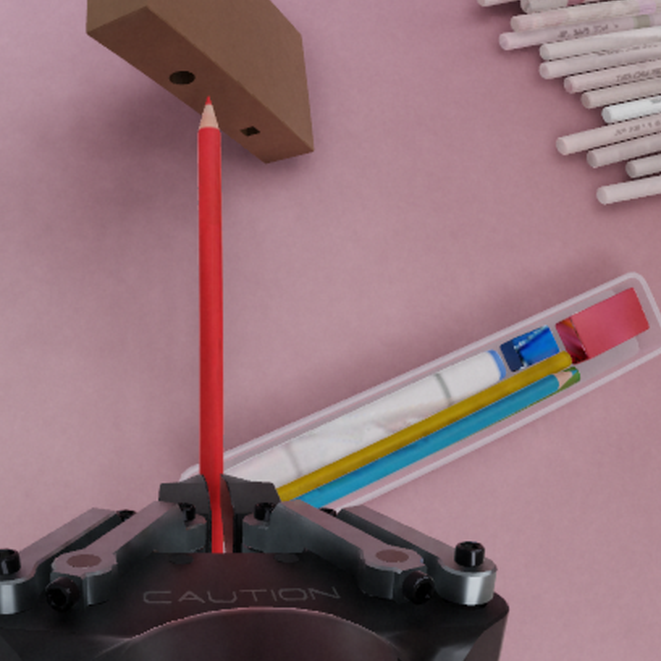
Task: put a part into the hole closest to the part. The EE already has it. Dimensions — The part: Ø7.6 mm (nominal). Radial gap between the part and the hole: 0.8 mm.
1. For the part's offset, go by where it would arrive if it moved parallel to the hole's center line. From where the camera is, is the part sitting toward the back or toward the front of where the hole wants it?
front

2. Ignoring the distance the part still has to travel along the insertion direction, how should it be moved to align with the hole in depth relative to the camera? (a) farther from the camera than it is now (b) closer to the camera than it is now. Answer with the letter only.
a

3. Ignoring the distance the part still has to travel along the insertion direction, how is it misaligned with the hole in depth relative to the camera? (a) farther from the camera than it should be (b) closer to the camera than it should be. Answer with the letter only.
b

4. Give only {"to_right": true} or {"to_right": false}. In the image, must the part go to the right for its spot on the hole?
{"to_right": false}

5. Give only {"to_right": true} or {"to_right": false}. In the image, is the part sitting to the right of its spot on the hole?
{"to_right": true}

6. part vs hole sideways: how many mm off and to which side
8.6 mm, right

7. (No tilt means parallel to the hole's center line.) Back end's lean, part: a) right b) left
b

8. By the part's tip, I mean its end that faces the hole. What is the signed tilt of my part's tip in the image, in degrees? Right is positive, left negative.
2°

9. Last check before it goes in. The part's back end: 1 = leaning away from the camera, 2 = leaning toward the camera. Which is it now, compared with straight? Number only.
1

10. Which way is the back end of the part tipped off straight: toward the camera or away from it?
The back end is tipped away from the camera.

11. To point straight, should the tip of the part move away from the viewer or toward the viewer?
away
